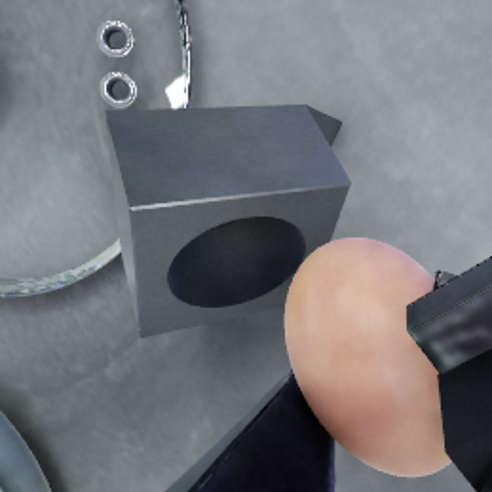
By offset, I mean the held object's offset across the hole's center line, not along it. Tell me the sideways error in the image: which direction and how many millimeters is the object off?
Right, 24.7 mm
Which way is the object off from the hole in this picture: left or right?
right
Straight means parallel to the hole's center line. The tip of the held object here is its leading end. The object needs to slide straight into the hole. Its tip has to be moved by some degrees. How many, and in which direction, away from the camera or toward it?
11 degrees, away from the camera.
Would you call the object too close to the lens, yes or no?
Yes
